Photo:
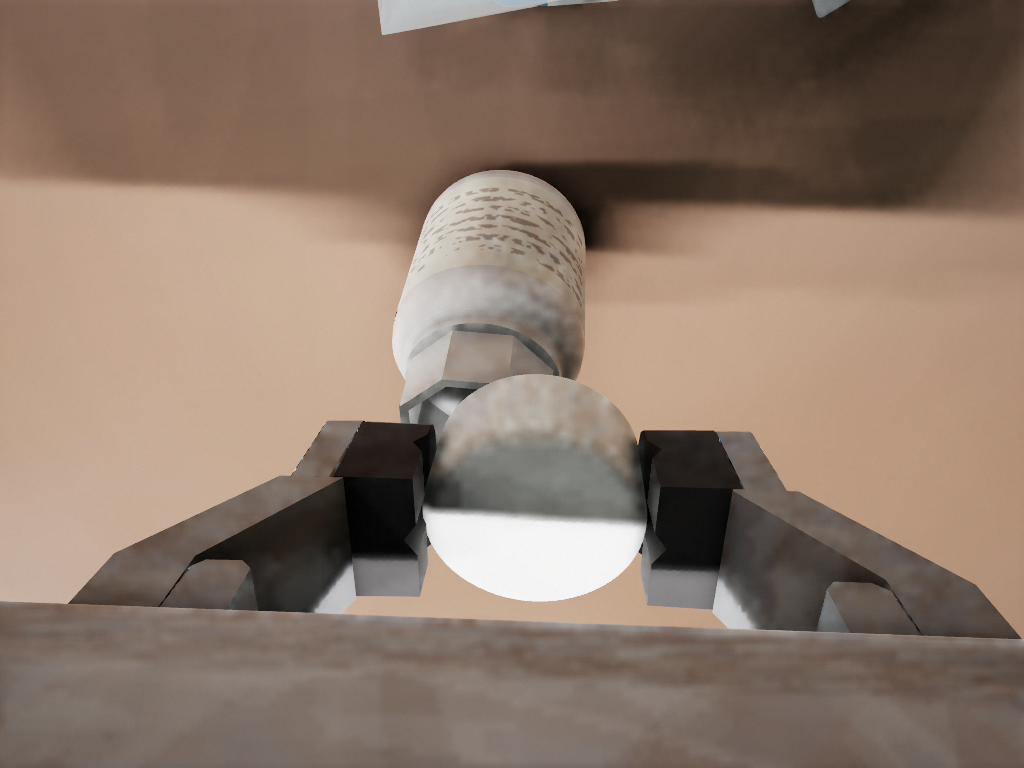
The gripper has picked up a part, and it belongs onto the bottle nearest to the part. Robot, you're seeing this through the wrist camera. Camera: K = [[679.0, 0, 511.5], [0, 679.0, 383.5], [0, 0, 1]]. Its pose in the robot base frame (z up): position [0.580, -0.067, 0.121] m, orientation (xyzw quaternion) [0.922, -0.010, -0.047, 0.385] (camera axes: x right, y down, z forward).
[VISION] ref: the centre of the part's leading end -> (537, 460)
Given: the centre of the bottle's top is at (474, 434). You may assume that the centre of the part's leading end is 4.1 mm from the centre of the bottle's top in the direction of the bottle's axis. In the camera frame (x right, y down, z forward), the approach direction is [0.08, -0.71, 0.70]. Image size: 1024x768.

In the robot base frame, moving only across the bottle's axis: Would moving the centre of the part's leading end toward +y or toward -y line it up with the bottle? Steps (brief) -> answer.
Move to the right ≈ -9.9 mm, along [0.99, -0.13, 0.00]
Move further from the camera ≈ 0.6 mm, along [-0.13, -0.99, 0.00]
y: -9.9 × -0.13 + 0.6 × -0.99 = 0.7 mm
Answer: +y
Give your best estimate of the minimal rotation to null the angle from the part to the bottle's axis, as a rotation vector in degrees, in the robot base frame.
[15, -1, 0]
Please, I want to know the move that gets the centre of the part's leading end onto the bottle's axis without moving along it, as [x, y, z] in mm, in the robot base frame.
[-9.9, 0.7, 0.0]
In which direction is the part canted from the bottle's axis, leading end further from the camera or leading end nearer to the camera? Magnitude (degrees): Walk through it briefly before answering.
If it were straight, the part would be seen about 52° from end-on
It's seen about 36° from end-on
Its tail end leans 52 - 36 = 16° nearer to the camera, so its leading end points further from the camera
Answer: 16° further
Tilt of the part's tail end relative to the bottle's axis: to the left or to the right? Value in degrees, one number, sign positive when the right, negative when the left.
-1
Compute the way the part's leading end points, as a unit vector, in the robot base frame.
[-0.01, -0.27, -0.96]
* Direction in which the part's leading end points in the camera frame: [0.08, -0.50, 0.86]
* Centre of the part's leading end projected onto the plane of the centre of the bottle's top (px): (539, 438)
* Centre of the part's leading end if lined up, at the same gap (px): (471, 455)
